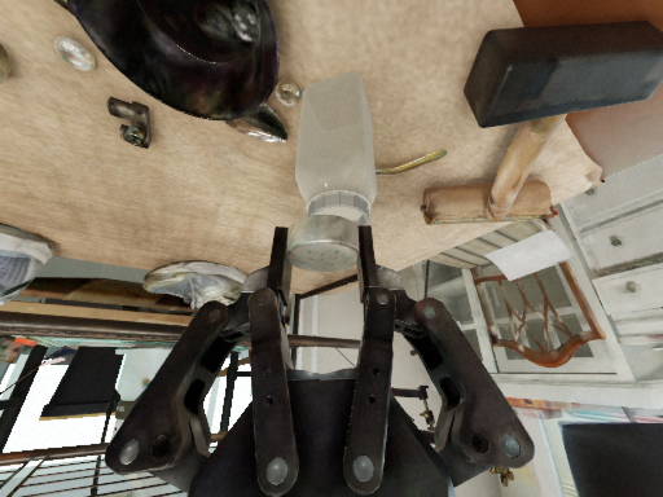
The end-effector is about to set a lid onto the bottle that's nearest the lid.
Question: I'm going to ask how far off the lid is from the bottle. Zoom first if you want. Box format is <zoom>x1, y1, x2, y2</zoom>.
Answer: <zoom>250, 150, 420, 320</zoom>
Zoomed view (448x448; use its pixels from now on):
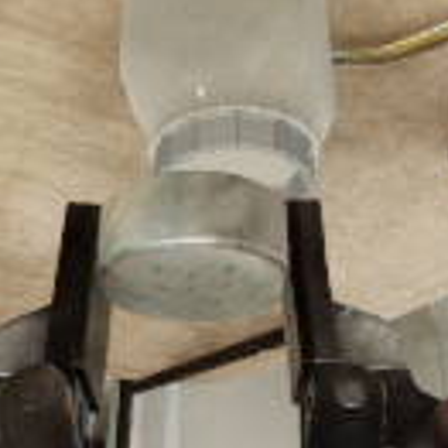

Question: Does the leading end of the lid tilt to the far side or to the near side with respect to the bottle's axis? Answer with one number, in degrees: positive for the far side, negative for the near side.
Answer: +2.3

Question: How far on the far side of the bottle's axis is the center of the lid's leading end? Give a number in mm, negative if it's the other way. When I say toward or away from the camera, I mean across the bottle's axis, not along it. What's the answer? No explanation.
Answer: -0.2

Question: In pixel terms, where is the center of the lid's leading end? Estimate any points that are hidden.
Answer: (194, 221)

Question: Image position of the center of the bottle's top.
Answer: (234, 190)

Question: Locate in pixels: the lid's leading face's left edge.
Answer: (98, 223)

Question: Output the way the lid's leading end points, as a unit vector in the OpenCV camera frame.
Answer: [-0.02, -0.88, 0.47]

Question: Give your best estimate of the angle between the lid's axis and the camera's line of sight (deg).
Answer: 59.0

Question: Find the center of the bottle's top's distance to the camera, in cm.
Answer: 15.1 cm

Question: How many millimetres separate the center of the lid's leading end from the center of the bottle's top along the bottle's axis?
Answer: 7.9 mm

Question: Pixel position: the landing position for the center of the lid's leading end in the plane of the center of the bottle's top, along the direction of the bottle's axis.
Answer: (195, 190)

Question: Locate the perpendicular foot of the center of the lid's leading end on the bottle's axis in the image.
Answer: (234, 222)

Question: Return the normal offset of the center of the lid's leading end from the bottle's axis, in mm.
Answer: 8.6

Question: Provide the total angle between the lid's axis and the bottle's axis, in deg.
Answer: 2.4
